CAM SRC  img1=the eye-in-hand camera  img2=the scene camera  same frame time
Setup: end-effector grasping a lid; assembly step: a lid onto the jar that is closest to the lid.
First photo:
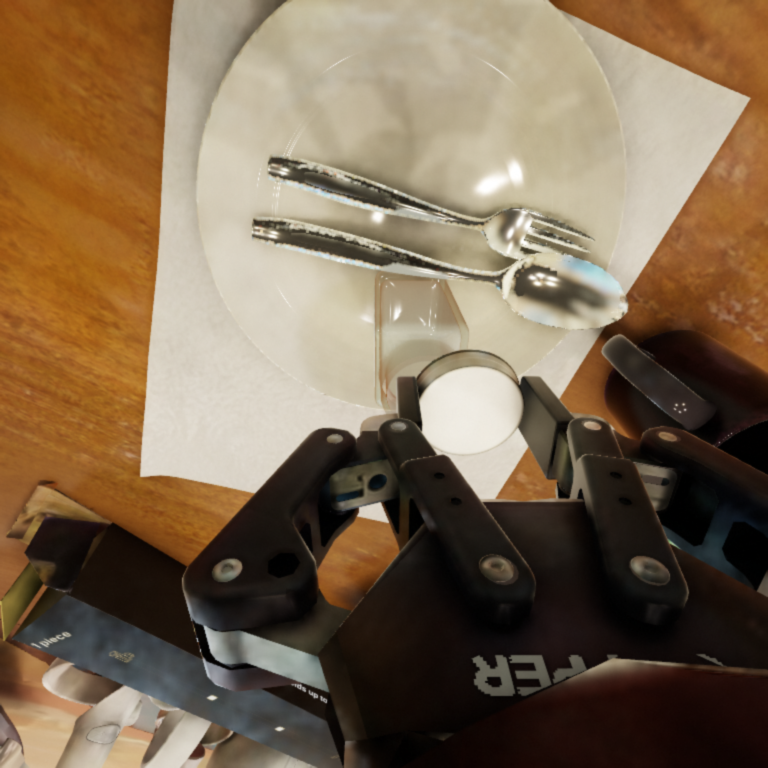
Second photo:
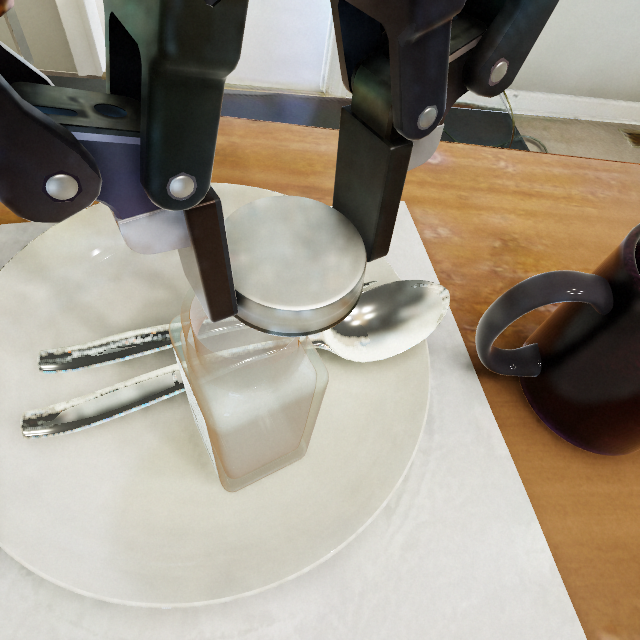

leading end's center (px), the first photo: (464, 397)
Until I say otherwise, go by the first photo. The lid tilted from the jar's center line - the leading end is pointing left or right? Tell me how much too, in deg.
0 degrees
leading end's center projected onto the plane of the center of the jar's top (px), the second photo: (287, 286)
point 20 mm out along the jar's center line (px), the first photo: (430, 424)
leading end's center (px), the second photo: (289, 273)
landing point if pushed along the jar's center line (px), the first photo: (461, 389)
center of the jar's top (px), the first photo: (425, 395)
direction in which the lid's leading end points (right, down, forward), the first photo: [-0.01, -0.51, 0.86]
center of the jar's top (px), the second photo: (247, 310)
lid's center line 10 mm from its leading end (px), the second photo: (291, 250)
